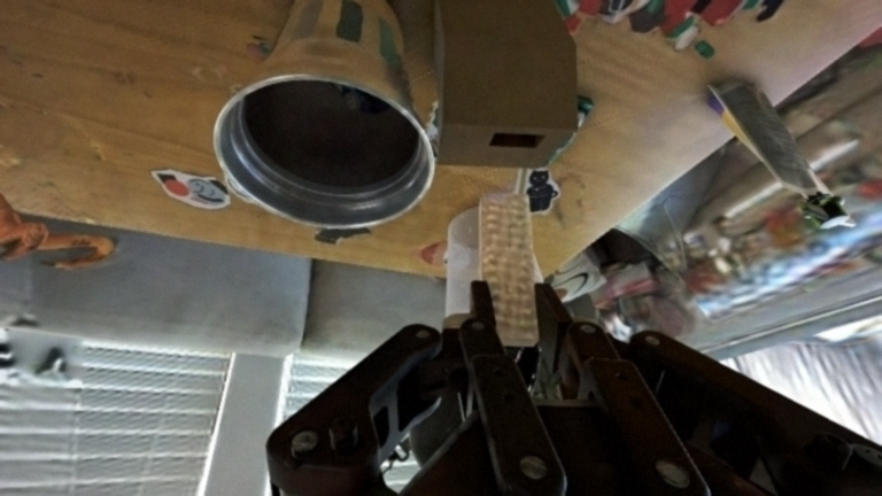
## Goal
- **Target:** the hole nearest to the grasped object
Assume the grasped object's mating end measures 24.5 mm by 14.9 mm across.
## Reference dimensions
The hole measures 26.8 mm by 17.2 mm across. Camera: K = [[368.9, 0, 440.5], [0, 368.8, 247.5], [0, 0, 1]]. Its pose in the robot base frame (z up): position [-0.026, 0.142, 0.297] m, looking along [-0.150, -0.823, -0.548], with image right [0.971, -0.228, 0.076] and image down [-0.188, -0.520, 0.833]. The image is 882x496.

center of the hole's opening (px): [516, 140]
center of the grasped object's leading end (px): [503, 201]
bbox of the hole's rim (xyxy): [488, 132, 546, 147]
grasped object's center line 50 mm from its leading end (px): [506, 289]
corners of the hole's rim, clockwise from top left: [494, 132], [546, 135], [535, 147], [488, 145]
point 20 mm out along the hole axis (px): [516, 176]
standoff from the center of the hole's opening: 32.8 mm
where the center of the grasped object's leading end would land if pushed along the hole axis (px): [502, 141]
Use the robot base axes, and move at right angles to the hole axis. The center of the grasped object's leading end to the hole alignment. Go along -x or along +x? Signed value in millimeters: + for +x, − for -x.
7.0
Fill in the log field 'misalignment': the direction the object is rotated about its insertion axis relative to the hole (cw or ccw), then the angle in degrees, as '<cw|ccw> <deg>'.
ccw 5
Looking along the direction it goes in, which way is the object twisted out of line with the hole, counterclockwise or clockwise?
It's twisted 5° counterclockwise out of line.
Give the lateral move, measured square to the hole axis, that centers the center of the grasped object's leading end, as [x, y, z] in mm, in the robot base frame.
[7.0, -0.1, 1.4]
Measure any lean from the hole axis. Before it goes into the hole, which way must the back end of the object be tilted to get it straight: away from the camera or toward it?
The back end must be tilted 20° away from the camera.
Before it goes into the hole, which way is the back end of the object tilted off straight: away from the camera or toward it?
The back end is tilted 20° toward the camera.
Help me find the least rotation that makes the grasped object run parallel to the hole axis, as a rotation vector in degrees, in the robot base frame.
[19, -4, 2]
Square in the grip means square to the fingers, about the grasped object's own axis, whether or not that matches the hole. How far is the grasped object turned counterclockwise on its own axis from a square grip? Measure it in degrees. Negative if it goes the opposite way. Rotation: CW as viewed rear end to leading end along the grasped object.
1
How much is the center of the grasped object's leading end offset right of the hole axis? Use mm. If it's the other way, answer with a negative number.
-7.1
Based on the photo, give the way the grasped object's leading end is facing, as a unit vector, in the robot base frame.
[0.14, 0.09, -0.99]
